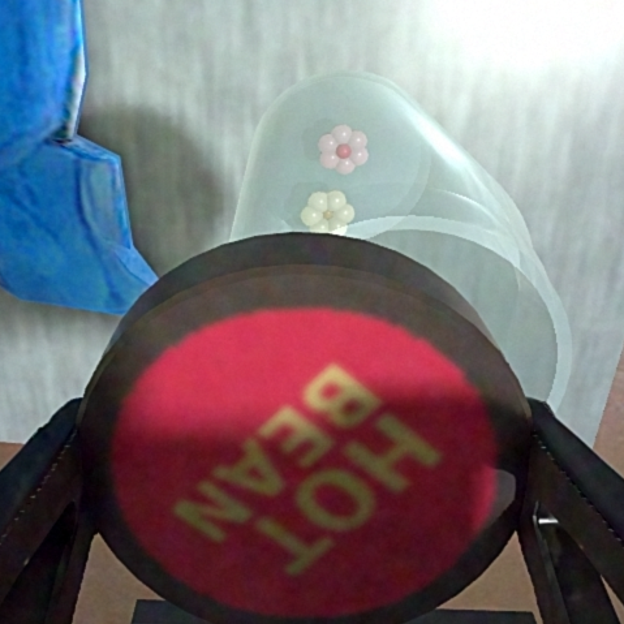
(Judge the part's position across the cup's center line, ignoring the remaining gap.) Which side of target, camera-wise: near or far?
Far.
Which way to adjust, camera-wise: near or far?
Near.
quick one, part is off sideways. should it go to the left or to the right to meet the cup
to the right
